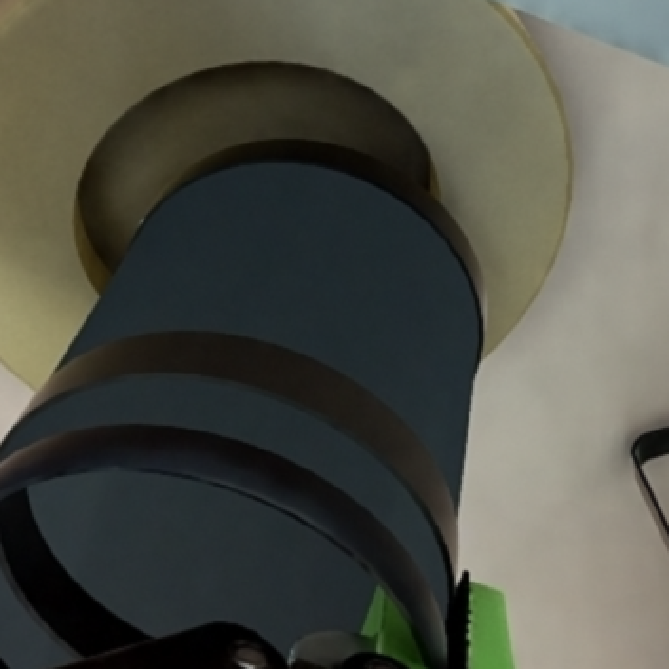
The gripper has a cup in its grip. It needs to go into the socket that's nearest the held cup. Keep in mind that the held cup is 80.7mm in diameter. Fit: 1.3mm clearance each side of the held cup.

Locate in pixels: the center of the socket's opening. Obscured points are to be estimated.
(260, 225)
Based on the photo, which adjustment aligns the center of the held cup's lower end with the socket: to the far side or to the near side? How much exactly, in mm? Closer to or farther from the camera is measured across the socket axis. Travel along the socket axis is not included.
near side, 12 mm
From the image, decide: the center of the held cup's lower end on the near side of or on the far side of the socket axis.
far side
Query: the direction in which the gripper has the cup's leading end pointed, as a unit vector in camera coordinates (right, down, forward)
[0.18, -0.47, 0.86]
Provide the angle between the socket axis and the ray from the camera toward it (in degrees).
35°
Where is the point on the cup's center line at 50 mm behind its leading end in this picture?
(253, 448)
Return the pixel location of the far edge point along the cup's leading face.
(319, 437)
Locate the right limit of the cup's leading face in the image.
(487, 301)
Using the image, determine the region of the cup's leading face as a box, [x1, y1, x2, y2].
[133, 135, 487, 438]
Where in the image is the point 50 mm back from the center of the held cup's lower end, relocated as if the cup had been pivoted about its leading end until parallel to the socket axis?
(333, 466)
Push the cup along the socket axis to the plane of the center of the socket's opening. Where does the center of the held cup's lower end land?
(300, 264)
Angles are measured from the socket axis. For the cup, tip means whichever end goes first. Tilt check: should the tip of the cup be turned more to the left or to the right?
left
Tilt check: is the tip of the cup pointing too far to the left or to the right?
right
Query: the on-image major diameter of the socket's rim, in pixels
368 px
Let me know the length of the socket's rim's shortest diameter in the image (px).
300 px
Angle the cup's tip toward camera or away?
toward
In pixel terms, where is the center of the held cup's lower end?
(306, 298)
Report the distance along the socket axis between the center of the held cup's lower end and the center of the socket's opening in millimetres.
13 mm
